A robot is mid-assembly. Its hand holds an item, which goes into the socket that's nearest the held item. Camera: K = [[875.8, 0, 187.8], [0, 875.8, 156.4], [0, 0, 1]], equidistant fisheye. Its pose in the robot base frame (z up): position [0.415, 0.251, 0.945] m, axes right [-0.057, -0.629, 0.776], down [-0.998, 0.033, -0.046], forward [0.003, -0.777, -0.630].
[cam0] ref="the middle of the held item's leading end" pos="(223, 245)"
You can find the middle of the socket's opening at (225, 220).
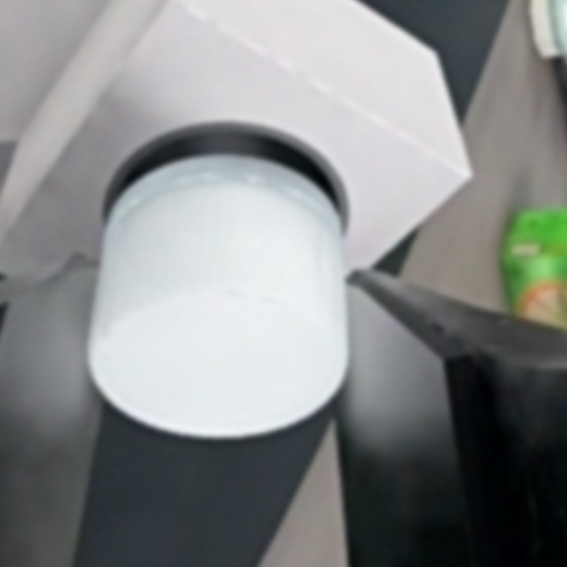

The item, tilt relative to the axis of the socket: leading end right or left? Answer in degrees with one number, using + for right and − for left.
-0.1

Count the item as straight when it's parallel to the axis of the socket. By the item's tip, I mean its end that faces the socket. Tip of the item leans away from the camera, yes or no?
No

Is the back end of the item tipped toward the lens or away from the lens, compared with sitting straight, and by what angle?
Away from the lens, 1.8°

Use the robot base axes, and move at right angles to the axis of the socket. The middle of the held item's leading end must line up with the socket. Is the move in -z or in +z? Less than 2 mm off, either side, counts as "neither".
neither

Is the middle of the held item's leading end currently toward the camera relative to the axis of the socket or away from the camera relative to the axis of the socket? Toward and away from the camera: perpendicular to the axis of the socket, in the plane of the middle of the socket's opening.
Toward

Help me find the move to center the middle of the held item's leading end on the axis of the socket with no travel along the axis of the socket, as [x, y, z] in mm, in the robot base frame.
[-2.6, -1.7, -1.3]

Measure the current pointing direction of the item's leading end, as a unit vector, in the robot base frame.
[0.66, -0.64, -0.40]

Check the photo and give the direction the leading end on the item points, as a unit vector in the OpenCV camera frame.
[0.06, -0.66, 0.75]

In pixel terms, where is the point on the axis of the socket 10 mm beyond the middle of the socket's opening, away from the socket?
(223, 272)

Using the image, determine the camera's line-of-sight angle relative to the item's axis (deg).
47.1°

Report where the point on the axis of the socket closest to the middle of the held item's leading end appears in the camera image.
(224, 262)

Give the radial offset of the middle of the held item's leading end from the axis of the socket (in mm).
3.4 mm
